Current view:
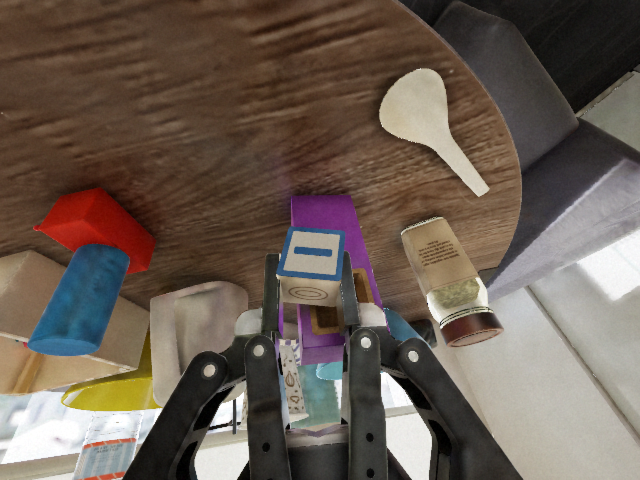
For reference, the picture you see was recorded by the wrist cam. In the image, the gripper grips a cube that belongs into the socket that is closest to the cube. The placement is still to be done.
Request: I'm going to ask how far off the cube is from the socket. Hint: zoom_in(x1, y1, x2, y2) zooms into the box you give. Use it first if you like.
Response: zoom_in(230, 190, 430, 390)
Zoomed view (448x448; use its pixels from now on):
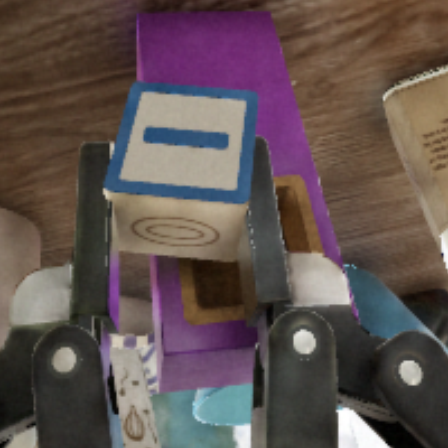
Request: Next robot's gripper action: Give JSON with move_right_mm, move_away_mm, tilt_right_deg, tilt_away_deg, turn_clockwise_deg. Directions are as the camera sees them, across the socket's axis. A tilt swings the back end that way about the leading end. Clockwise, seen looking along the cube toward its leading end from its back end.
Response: {"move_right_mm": 18.2, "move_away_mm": -4.2, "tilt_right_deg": 4, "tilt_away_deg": 1, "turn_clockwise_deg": -14}
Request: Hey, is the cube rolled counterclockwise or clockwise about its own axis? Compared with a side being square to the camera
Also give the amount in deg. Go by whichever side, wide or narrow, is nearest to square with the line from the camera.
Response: Clockwise, 9°
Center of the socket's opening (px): (249, 242)
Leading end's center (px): (184, 205)
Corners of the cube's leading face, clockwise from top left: (140, 150), (246, 162), (236, 268), (114, 252)
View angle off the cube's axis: 30°
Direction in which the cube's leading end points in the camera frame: [-0.02, 0.63, 0.77]
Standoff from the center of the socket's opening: 3.5 mm
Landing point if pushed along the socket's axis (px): (183, 212)
